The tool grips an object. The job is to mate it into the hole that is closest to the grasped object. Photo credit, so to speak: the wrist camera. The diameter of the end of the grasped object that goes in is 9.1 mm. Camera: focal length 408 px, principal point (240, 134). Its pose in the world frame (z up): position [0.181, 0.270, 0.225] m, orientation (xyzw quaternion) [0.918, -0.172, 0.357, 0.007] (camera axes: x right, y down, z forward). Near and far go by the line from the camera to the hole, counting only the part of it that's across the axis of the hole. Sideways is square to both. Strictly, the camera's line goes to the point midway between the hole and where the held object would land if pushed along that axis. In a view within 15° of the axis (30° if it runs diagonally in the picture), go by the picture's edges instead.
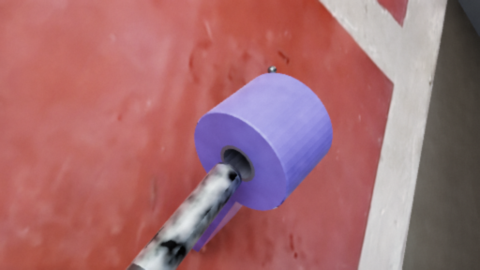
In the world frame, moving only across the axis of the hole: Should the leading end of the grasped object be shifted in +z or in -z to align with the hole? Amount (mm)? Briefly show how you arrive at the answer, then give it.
Move down in the image ≈ -0.4 mm, along [0.19, -0.90, 0.39]
Move away from the camera ≈ -1.5 mm, along [0.08, -0.39, -0.92]
z: -0.4 × 0.39 + -1.5 × -0.92 = 1.2 mm
Answer: +z, 1.2 mm

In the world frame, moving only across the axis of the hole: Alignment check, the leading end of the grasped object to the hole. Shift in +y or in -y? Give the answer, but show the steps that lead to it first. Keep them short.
Move down in the image ≈ -0.4 mm, along [0.19, -0.90, 0.39]
Move away from the camera ≈ -1.5 mm, along [0.08, -0.39, -0.92]
y: -0.4 × -0.9 + -1.5 × -0.39 = 0.9 mm
Answer: +y

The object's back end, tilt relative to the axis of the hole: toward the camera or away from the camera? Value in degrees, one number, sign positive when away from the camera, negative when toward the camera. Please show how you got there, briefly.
Leading end at (230, 172)
20 mm back along its center line: (189, 222)
If it were straight, that would be at (181, 215)
The difference has a component of 0.5 px toward the camera
At about 1.64 px/mm, that's 0.5 / 1.64 = 0.3 mm
Its back end leans asin(0.3 / 20) = 1° that way, so its leading end points away from the camera
Answer: -1

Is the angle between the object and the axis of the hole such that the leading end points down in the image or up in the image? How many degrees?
up, 7°

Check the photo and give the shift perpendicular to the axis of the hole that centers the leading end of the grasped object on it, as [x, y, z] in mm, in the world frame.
[-0.2, 1.0, 1.2]

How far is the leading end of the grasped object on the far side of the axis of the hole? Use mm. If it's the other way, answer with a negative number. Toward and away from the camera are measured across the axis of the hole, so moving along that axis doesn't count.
1.5

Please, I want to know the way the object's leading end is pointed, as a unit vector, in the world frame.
[0.95, 0.31, -0.07]

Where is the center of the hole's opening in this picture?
(237, 163)

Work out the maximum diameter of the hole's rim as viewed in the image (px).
36 px

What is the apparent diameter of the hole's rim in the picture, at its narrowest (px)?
20 px

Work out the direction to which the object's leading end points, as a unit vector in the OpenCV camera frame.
[0.51, -0.59, 0.62]

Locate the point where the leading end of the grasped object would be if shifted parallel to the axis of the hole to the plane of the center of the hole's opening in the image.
(236, 166)
